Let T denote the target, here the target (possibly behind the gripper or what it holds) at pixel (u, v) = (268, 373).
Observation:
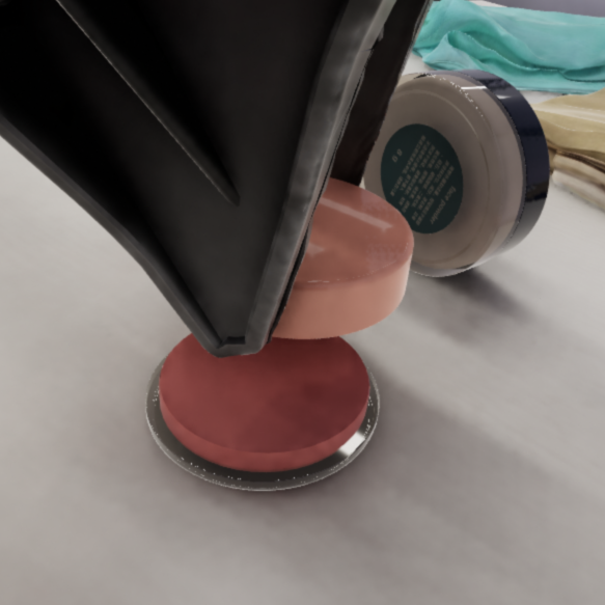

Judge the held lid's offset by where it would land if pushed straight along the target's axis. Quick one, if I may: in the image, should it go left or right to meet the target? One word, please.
left
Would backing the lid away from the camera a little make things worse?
Yes
